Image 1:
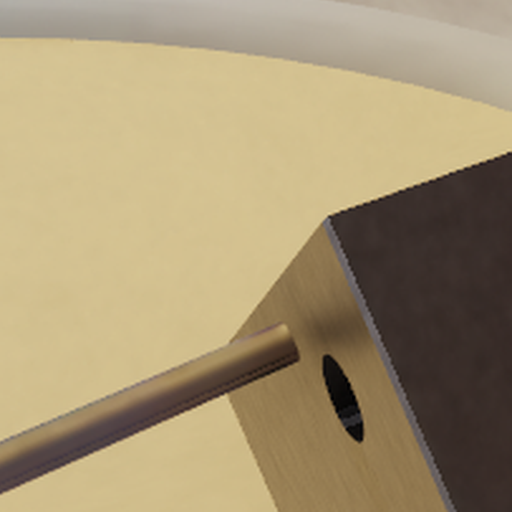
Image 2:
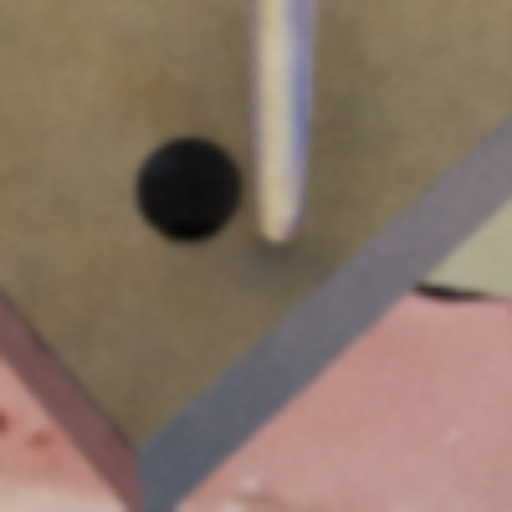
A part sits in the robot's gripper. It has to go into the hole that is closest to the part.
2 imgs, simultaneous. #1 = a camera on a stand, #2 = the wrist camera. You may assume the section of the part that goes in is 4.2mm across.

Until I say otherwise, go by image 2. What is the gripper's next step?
Swing the part's back end 3° to the near side, pivoting on its leading end. Shift the part 7.3 mm left and 2.9 mm to the far side. Then slide it straight in.
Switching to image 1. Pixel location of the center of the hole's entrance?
[343, 398]
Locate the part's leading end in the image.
[289, 341]
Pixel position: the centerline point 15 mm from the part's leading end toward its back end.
[138, 407]
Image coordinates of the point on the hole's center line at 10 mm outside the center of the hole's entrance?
[241, 437]
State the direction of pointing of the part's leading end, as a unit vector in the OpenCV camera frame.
[0.83, -0.42, 0.37]
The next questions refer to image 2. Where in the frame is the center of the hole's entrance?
[188, 188]
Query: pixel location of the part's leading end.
[279, 216]
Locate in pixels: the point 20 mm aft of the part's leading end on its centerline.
[281, 109]
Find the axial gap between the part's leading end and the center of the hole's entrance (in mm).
1.5
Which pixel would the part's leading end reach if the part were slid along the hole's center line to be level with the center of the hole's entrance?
[279, 222]
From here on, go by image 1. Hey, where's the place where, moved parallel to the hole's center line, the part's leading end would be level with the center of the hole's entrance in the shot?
[304, 336]
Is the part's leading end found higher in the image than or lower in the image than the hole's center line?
higher
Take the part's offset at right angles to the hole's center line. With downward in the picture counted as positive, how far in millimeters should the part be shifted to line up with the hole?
+6.6 mm
